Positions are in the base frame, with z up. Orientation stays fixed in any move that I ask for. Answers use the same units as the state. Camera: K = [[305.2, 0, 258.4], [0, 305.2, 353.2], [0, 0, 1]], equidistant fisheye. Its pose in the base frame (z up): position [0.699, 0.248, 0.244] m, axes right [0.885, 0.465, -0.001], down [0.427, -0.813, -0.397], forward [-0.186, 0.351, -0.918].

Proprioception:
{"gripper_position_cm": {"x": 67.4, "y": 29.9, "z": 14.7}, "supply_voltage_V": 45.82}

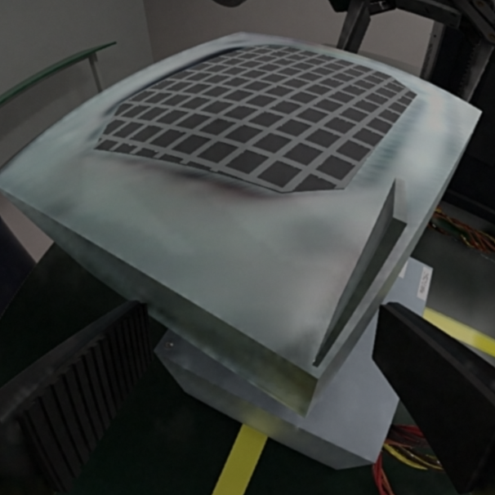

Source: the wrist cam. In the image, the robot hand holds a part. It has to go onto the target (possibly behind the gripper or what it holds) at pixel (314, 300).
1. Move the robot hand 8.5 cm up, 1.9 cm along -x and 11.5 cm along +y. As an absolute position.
{"x": 65.5, "y": 41.4, "z": 23.2}
